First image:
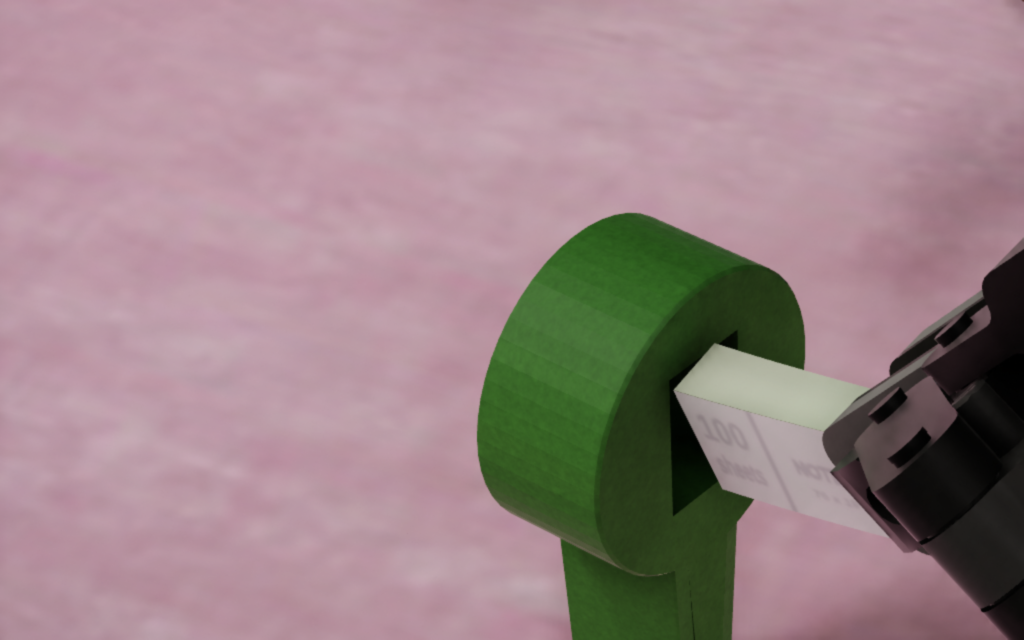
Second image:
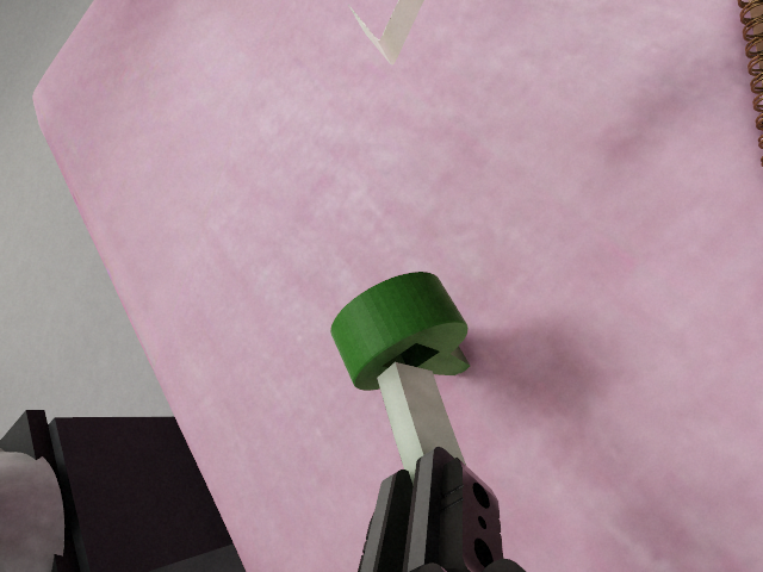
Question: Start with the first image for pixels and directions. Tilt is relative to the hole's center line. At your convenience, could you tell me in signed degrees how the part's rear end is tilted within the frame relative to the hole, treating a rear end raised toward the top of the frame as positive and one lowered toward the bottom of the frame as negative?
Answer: +8.5°
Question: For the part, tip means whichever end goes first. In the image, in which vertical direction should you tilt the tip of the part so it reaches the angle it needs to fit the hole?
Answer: Up
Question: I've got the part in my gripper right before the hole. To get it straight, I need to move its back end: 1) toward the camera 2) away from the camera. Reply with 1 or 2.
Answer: 2
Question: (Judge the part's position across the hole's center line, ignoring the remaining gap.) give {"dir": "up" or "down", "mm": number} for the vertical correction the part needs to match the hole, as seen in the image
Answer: {"dir": "down", "mm": 2}
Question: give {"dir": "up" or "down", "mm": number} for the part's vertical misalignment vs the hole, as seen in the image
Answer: {"dir": "up", "mm": 2}
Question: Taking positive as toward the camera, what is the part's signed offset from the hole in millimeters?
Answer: +6 mm
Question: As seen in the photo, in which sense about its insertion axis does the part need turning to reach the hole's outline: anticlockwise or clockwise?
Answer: clockwise
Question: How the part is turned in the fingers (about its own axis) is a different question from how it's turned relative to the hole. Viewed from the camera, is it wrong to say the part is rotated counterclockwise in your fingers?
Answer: No
